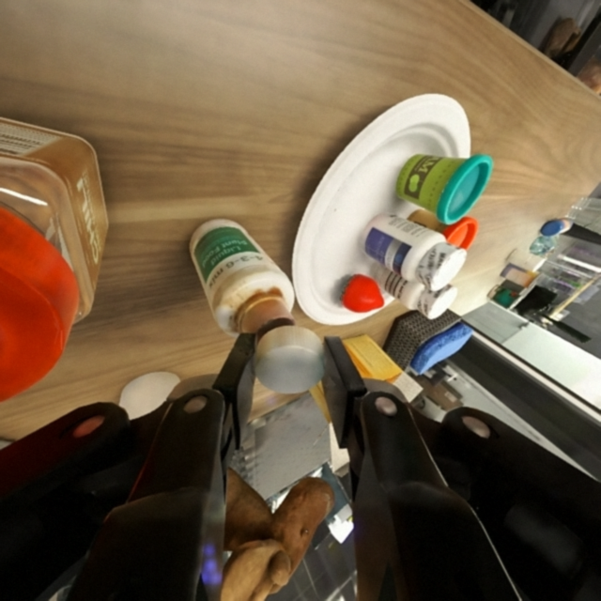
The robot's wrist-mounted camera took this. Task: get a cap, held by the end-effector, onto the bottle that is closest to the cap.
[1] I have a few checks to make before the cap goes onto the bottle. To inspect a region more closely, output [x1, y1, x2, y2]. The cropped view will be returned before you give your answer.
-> [250, 290, 350, 390]
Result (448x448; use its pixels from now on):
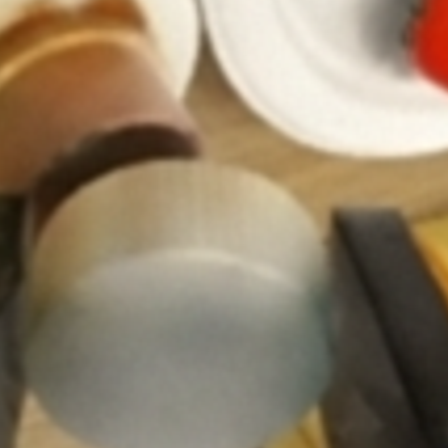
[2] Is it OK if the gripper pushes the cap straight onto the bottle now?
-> No. Swing the cap's rear end 23 degrees to the right and 17 degrees further from the camera, pivoting on its leading end. Shift the cap 0.20 cm to the left and 0.07 cm further from the camera. Then slide it straight on.
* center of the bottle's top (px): (113, 201)
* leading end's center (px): (180, 270)
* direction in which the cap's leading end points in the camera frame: [-0.04, -0.54, 0.84]
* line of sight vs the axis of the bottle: 53 degrees
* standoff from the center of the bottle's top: 1.15 cm
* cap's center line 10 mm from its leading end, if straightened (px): (234, 354)
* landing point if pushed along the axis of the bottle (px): (127, 187)
